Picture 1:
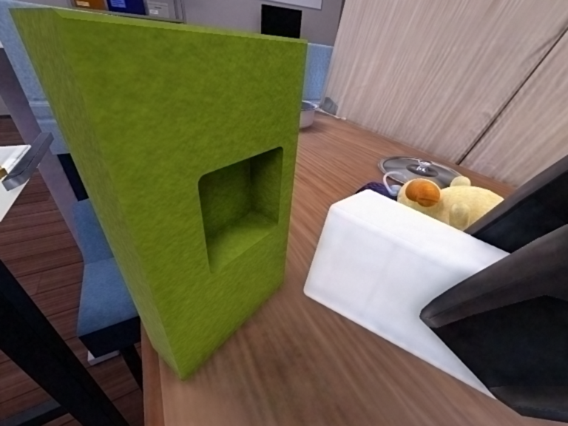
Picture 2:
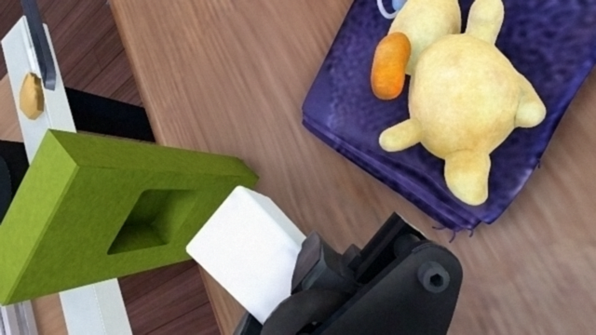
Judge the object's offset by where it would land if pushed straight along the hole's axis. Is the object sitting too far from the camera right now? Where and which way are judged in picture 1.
Yes

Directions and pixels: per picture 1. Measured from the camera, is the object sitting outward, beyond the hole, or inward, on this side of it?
Outward
